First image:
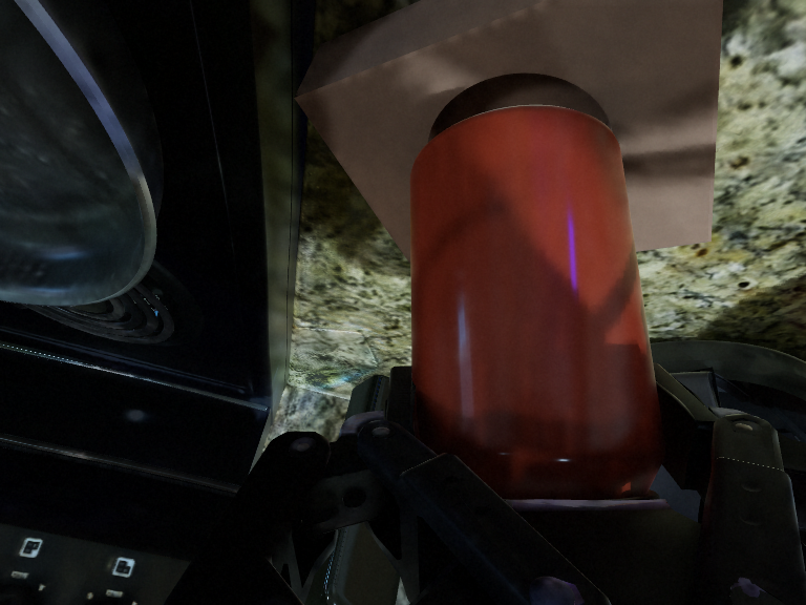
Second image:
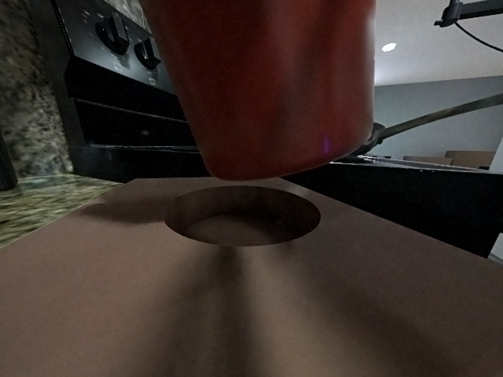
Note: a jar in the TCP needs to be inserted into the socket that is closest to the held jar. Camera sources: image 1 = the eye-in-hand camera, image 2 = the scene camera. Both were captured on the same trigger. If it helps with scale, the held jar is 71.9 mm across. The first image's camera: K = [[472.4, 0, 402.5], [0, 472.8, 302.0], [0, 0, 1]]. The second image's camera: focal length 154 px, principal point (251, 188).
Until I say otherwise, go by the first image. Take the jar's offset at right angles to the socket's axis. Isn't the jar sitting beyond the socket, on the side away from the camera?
No
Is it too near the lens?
Yes
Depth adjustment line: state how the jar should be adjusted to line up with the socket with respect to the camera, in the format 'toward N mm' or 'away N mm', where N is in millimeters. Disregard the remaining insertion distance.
away 18 mm
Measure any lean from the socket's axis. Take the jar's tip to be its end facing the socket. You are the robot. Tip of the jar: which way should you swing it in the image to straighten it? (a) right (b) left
a
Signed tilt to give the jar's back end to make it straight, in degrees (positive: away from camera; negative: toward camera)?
-18°
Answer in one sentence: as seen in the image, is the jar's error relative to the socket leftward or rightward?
Its error is leftward.
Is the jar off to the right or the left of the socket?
It's off to the left.
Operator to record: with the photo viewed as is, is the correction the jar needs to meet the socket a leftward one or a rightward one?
Rightward
